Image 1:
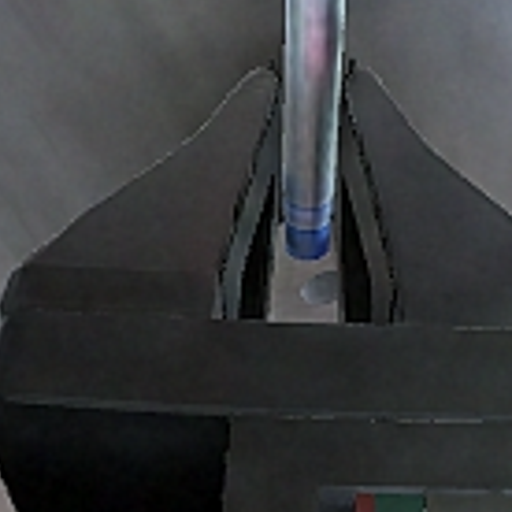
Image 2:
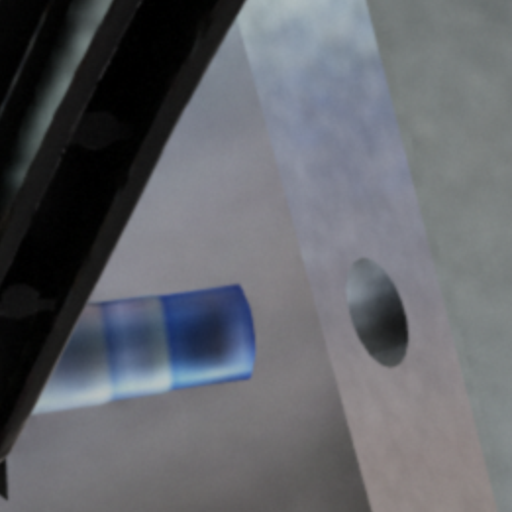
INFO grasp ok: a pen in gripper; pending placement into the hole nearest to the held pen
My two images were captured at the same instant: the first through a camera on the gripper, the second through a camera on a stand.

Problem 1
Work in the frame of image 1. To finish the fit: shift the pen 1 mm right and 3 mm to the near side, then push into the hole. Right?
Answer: No. That move goes the wrong way. Swing the pen's tail end 18 degrees left and 5 degrees to the far side, pivoting on its leading end. Shift the pen 1 mm right and 3 mm to the far side. Then slide it straight in.

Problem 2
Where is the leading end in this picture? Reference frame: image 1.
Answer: (306, 248)

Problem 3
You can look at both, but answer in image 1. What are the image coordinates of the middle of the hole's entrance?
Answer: (326, 287)

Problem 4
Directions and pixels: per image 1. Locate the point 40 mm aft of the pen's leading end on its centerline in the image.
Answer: (313, 37)

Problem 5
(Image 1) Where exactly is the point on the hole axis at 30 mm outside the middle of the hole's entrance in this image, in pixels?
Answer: (275, 150)

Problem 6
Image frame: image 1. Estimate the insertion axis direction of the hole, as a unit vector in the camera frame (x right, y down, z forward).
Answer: [0.29, 0.77, 0.57]

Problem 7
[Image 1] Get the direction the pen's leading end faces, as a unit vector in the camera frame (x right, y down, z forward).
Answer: [-0.03, 0.79, 0.61]

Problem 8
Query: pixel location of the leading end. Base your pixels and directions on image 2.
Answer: (250, 330)

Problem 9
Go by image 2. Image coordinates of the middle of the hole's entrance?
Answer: (376, 313)

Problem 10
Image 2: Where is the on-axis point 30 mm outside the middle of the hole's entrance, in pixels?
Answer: (38, 432)

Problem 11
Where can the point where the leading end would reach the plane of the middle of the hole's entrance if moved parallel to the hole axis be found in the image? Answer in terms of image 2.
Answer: (378, 285)

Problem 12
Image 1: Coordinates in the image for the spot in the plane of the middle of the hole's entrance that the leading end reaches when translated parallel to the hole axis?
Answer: (325, 297)
